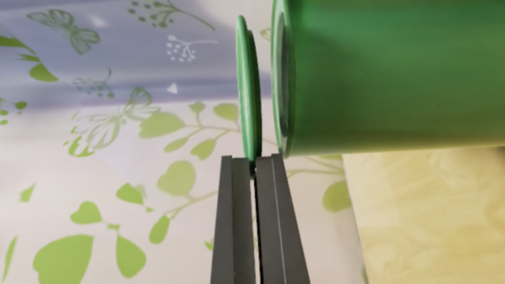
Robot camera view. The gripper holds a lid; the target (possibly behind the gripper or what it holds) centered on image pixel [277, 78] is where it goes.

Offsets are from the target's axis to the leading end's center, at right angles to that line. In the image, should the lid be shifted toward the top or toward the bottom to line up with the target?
Toward the top
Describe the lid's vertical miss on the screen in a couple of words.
Too far down
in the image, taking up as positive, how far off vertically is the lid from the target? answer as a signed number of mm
-12.7 mm
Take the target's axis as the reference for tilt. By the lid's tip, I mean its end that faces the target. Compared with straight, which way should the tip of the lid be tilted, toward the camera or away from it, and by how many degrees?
Toward the camera, 4.9°
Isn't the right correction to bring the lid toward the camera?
No
